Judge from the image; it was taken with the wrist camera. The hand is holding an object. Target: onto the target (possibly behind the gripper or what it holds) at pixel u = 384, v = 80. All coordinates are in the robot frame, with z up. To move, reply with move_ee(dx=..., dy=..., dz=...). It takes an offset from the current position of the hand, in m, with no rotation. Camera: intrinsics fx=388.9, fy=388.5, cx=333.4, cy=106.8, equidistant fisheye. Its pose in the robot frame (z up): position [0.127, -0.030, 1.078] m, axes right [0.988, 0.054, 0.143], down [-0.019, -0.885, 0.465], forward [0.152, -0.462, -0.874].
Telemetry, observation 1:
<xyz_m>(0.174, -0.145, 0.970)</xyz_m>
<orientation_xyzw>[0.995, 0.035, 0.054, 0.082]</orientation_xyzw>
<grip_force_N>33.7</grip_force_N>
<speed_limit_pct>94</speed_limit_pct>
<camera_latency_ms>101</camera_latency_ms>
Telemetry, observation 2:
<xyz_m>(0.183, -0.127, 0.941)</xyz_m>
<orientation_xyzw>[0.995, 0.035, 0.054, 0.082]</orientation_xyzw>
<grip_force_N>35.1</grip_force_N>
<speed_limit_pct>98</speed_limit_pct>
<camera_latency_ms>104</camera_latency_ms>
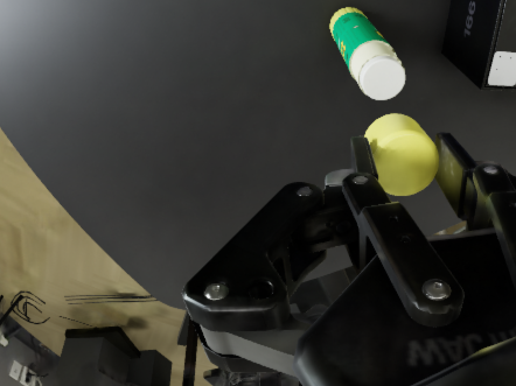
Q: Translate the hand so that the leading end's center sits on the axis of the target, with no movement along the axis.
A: move_ee(dx=0.001, dy=0.020, dz=0.000)

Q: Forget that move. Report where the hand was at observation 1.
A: (0.174, -0.145, 0.970)

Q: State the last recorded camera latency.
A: 104 ms
